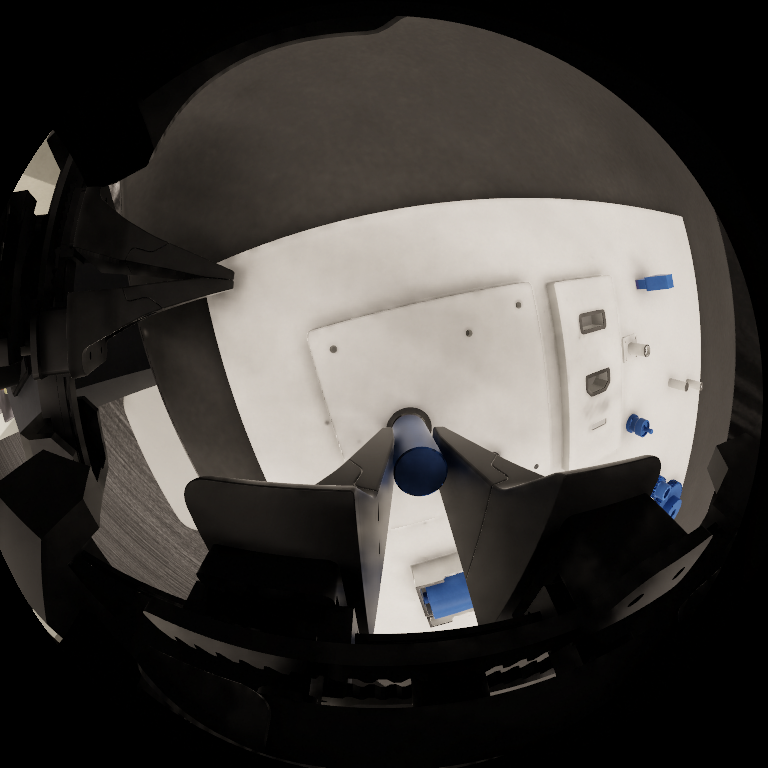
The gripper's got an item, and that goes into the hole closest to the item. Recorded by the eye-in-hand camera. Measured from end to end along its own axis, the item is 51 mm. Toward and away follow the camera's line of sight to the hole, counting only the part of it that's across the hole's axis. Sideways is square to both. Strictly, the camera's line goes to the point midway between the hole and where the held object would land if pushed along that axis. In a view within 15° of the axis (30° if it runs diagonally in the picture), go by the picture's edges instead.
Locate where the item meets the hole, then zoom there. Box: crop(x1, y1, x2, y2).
crop(350, 390, 480, 520)
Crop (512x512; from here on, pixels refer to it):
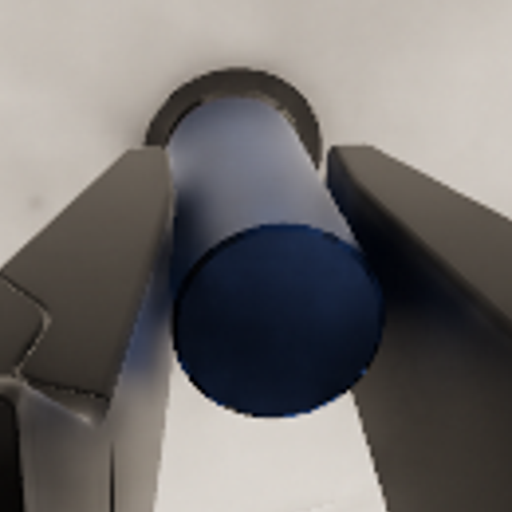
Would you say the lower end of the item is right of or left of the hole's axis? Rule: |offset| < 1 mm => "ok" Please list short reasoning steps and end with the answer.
Leading end at (233, 162), hole at (233, 156)
Gap along the axis ≈ 2.2 mm
Pushed straight in, it lands at (230, 156)
Its miss has a component of 2.4 px left
Scale that way ≈ 8.44 px/mm
Offset = 2.4 / 8.44 = 0.3 mm
=> ok
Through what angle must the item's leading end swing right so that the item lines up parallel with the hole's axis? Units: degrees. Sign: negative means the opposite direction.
-2
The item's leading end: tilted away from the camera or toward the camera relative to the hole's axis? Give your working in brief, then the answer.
Leading end at (233, 162)
50 mm back along its center line: (285, 332)
If it were straight, that would be at (339, 388)
The difference has a component of 70.4 px toward the camera
At about 10.79 px/mm, that's 70.4 / 10.79 = 6.5 mm
Its rear end leans asin(6.5 / 50) = 7° that way, so its leading end points away from the camera
=> Away
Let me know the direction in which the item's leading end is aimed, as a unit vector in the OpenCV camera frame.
[0.01, -0.09, 1.00]
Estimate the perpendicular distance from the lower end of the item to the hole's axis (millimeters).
0.3
